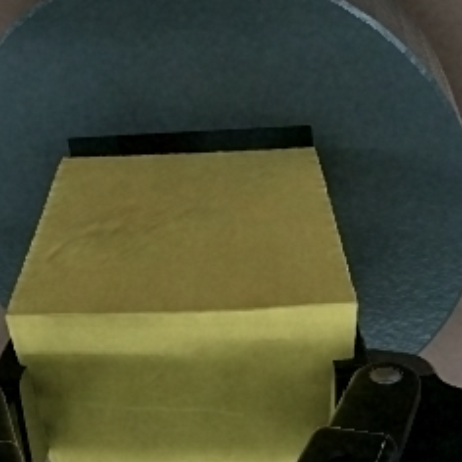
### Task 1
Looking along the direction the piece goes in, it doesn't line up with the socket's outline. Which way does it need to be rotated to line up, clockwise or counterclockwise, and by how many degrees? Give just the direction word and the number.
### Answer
counterclockwise 4.6
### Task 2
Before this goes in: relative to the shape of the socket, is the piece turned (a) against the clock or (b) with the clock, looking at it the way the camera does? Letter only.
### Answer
b
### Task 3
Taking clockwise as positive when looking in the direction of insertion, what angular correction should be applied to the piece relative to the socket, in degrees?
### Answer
-4.6°
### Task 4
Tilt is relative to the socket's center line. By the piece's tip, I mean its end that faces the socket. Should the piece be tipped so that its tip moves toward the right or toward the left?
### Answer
Its tip should move toward the right.
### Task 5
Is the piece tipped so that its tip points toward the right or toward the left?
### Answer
Its tip points toward the left.
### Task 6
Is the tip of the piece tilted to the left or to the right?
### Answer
The tip is tilted to the left.
